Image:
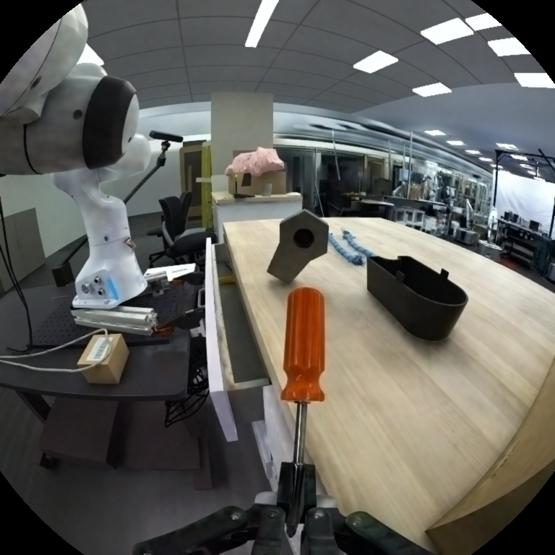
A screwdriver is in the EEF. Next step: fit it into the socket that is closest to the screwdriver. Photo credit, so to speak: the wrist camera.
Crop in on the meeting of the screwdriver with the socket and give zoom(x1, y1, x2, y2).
zoom(170, 210, 470, 510)
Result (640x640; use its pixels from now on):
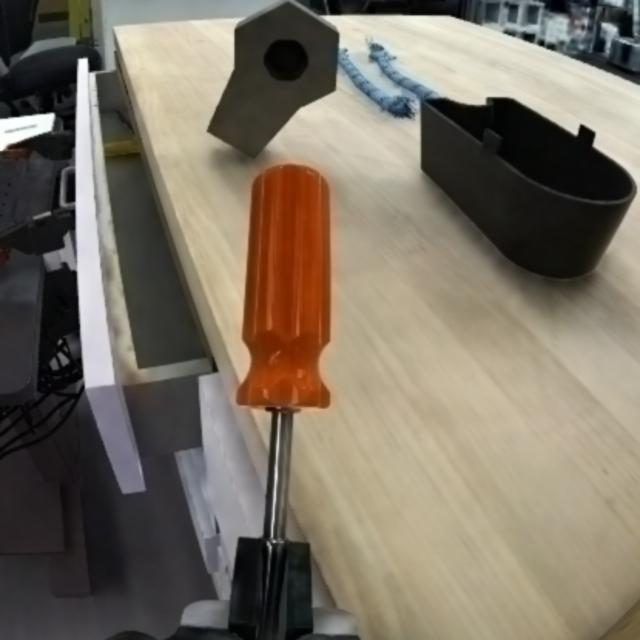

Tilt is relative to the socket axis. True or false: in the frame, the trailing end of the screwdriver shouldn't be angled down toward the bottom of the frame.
True

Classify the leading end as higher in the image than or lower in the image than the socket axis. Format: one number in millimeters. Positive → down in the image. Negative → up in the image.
-4

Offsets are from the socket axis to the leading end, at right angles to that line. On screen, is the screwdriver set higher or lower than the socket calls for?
higher

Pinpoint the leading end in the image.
[290, 178]

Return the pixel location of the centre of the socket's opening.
[286, 60]

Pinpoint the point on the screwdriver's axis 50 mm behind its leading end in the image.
[287, 305]

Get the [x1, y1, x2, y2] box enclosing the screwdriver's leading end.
[256, 160, 324, 194]

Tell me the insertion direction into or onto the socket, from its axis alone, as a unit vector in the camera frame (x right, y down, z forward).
[0.11, -0.41, 0.91]

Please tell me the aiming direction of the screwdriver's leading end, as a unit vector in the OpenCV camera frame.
[0.08, -0.83, 0.56]

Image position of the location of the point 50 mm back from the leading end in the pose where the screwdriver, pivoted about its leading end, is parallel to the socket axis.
[290, 257]

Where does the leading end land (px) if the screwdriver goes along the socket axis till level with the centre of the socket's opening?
[289, 55]
